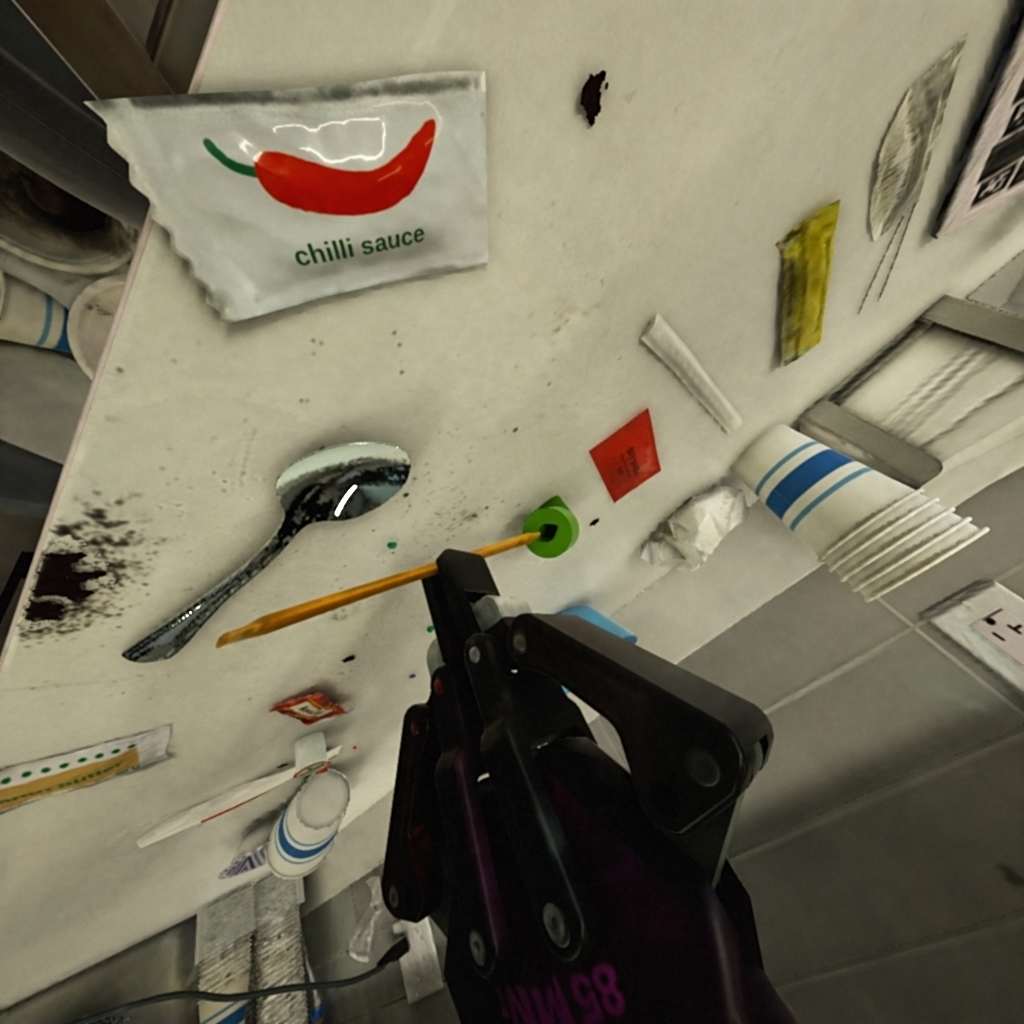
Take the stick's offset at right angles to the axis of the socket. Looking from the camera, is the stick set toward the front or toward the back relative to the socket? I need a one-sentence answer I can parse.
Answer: It is set toward the back.

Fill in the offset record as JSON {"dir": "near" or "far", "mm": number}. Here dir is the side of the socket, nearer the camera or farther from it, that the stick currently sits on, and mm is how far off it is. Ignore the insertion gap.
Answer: {"dir": "far", "mm": 5.0}

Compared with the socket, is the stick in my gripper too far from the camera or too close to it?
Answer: It's too far from the camera.

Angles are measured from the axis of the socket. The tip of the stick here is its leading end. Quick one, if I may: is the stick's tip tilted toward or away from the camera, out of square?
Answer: Toward

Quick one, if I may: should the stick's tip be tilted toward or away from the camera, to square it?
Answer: Away

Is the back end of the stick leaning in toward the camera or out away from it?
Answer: away
